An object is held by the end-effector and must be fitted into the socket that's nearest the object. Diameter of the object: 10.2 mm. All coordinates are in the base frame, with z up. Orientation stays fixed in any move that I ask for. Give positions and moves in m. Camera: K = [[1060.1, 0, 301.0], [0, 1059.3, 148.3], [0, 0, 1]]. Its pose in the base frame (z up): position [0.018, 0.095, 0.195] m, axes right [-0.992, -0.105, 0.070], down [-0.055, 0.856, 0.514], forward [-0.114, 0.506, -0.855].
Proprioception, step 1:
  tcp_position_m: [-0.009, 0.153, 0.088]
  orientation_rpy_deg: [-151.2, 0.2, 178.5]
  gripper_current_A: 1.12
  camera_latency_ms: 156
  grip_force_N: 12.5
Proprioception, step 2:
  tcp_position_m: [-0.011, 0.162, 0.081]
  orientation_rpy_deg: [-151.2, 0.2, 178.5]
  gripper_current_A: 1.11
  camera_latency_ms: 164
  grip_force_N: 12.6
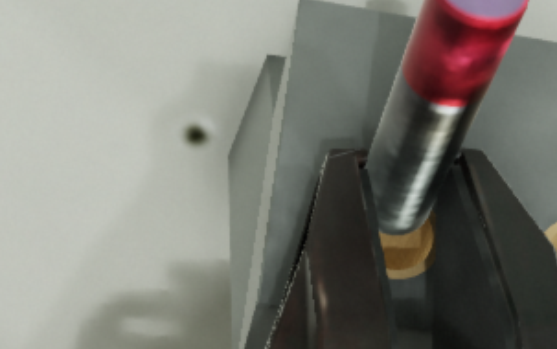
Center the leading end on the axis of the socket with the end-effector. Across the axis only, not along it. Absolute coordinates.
[-0.012, 0.163, 0.083]
